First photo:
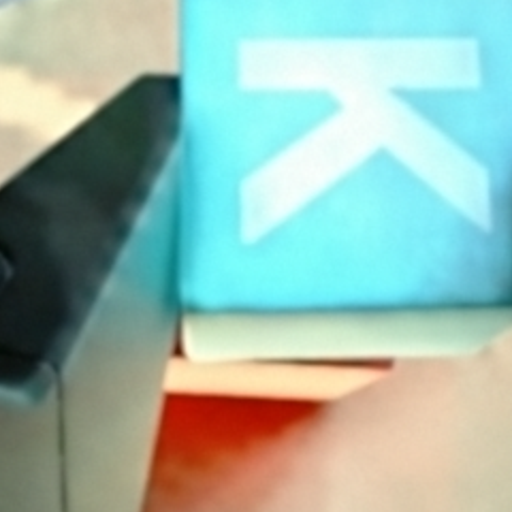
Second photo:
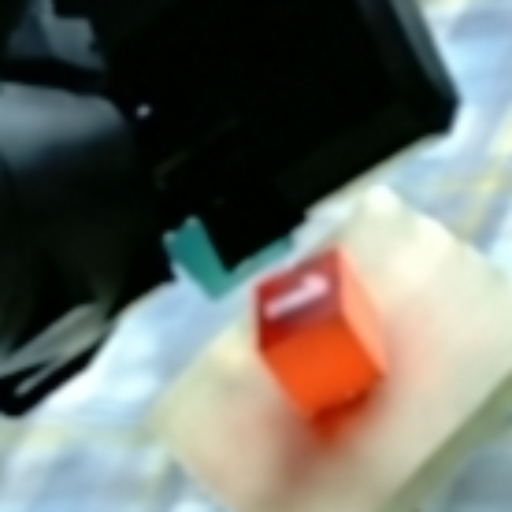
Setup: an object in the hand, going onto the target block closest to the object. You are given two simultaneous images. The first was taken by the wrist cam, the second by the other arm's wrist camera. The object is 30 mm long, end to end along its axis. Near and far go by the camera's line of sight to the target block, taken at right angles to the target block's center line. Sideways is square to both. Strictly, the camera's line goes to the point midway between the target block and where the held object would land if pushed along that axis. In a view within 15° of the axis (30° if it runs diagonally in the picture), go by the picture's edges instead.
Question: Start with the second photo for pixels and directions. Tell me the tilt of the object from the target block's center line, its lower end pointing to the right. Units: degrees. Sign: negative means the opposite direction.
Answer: 9
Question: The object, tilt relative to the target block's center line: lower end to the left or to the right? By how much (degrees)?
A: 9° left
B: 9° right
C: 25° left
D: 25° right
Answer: B
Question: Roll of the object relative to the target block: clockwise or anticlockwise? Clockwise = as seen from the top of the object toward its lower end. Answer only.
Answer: Anticlockwise
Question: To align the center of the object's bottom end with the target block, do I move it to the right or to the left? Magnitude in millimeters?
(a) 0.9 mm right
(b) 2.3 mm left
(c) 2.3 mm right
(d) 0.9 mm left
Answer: c
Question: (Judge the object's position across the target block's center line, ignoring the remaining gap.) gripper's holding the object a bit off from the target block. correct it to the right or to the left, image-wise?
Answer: to the right
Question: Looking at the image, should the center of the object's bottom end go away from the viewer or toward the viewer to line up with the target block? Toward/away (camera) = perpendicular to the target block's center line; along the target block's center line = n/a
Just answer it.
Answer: Away
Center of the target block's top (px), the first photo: (282, 244)
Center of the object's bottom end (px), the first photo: (326, 214)
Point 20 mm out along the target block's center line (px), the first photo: (321, 202)
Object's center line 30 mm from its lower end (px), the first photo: (361, 128)
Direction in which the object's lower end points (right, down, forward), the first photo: [-0.06, 0.31, 0.95]
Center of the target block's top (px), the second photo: (296, 297)
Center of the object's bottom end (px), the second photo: (251, 241)
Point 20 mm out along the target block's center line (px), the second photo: (265, 249)
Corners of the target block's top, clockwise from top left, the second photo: (251, 283), (338, 242), (344, 312), (254, 354)
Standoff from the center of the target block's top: 27.2 mm
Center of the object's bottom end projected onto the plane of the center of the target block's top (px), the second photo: (293, 307)
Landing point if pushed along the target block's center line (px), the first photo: (271, 269)
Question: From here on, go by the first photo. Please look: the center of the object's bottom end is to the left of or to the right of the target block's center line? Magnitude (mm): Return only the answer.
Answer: Left, 1.3 mm
